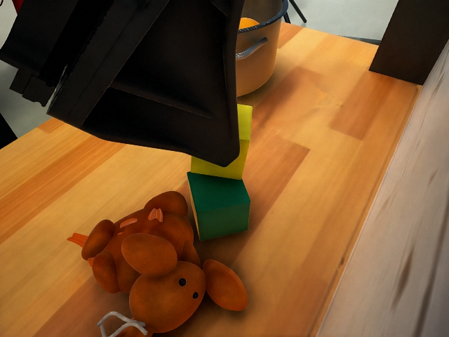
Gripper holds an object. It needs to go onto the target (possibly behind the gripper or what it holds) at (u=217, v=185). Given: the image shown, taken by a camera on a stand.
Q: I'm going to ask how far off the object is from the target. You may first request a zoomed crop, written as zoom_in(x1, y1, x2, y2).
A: zoom_in(170, 110, 320, 260)
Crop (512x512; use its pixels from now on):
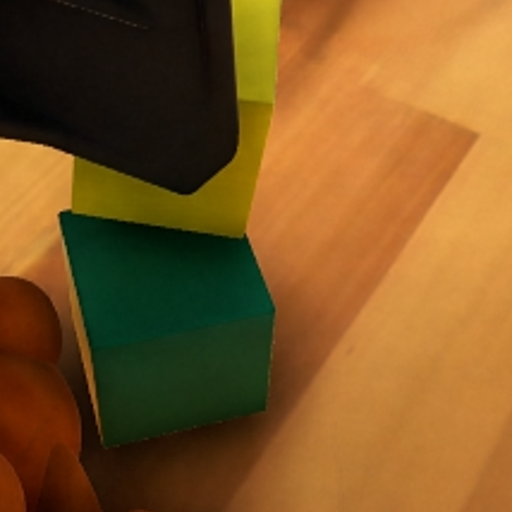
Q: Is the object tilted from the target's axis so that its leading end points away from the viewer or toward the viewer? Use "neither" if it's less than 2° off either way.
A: neither
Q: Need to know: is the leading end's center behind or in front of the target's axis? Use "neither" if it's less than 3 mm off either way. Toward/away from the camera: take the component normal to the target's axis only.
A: Behind
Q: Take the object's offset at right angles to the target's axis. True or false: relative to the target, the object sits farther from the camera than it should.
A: True
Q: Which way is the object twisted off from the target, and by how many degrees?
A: Clockwise, 20°
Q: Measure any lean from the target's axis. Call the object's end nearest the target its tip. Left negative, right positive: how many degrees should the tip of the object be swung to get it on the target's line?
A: 7°
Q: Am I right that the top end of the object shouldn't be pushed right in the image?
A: Yes
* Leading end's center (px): (167, 164)
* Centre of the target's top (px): (162, 258)
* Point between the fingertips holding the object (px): (199, 95)
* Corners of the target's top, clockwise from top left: (56, 209), (225, 176), (278, 310), (89, 351)
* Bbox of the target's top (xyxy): [56, 176, 278, 351]
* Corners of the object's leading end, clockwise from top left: (98, 95), (253, 119), (243, 240), (69, 214)
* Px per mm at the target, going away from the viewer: 4.8
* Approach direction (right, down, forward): [0.01, 0.68, 0.74]
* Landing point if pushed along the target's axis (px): (167, 176)
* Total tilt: 7°
